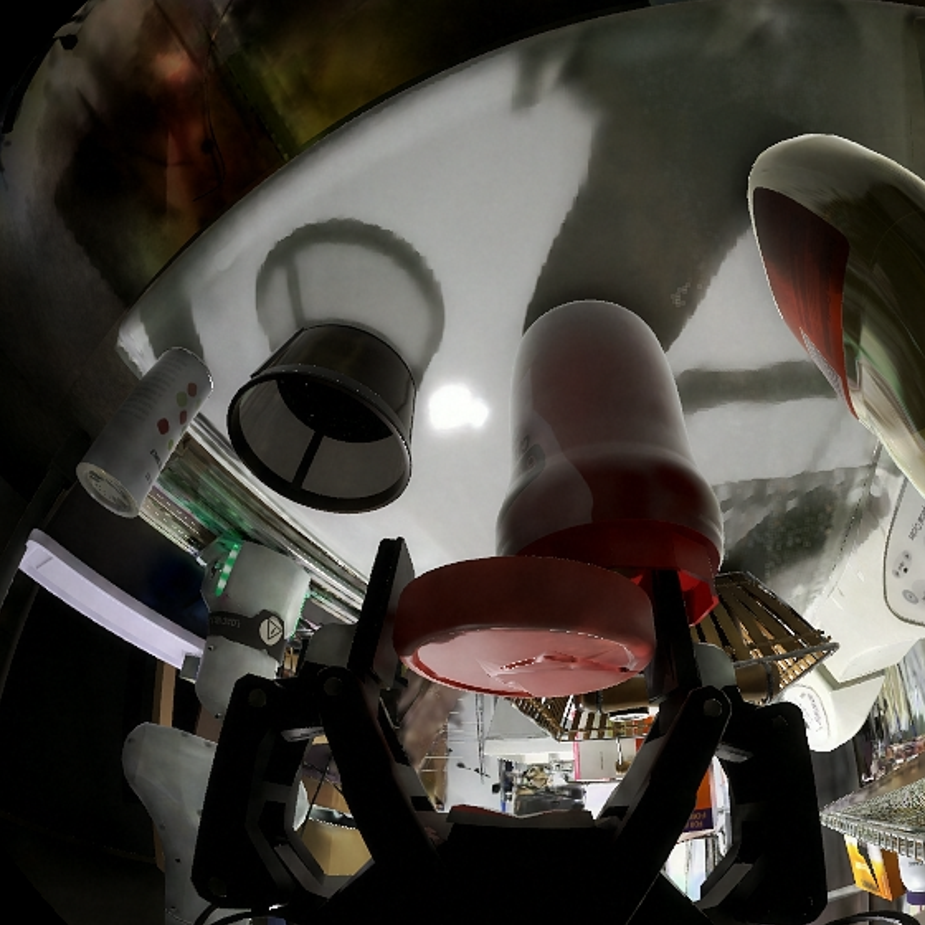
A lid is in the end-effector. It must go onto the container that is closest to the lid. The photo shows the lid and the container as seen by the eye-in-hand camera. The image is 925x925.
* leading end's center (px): (524, 620)
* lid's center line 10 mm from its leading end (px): (523, 656)
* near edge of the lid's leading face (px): (507, 554)
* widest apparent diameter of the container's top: 207 px
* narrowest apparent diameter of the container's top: 81 px
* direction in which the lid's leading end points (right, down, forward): [0.01, -0.74, 0.67]
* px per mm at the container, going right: 3.6
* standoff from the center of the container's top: 4 mm
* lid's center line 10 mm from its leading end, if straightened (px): (523, 656)
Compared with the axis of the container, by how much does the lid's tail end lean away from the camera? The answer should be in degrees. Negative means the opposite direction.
-1.2
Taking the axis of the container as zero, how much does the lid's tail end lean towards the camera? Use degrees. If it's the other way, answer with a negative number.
+1.2
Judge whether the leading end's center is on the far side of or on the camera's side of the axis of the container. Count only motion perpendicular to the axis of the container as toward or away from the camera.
camera's side
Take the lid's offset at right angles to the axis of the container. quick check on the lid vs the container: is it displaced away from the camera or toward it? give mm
toward the camera, 9 mm
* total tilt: 1.2°
